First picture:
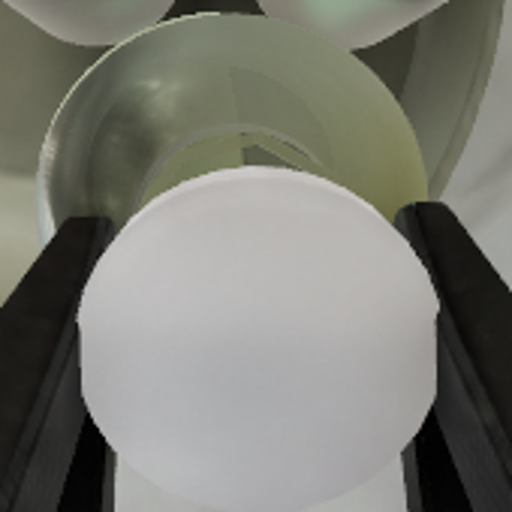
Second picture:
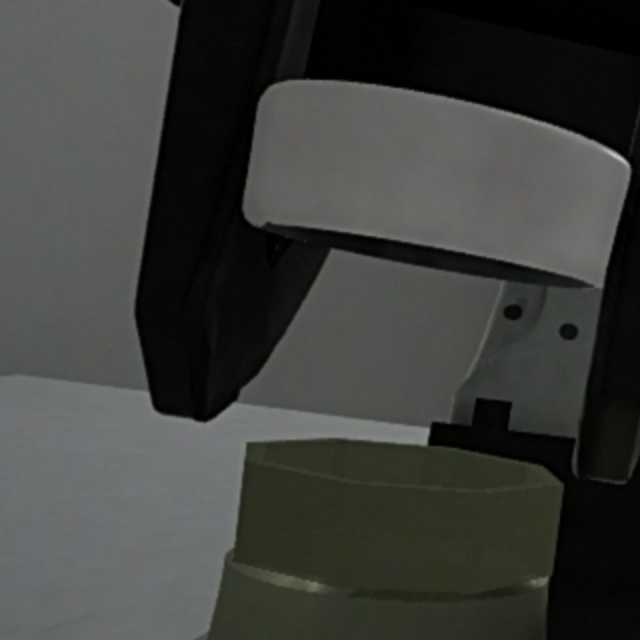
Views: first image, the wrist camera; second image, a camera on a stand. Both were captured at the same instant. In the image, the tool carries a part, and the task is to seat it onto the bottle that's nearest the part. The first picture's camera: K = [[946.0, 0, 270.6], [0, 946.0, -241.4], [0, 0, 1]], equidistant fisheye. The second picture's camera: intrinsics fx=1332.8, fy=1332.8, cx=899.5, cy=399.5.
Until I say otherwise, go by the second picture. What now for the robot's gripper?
Swing the part's tail end 2° left and 4° to the near side, pivoting on its leading end. Shift the part 6.2 mm to the near side. Then slide it straight on.
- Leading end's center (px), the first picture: [258, 323]
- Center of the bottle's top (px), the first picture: [244, 243]
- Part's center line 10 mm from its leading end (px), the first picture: [260, 353]
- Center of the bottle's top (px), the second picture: [406, 463]
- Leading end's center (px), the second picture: [434, 260]
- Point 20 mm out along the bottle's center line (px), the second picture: [436, 224]
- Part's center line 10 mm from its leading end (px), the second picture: [453, 147]
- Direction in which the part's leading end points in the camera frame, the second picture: [-0.16, 0.99, -0.02]
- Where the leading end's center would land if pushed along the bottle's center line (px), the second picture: [411, 453]
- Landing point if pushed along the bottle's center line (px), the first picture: [250, 295]
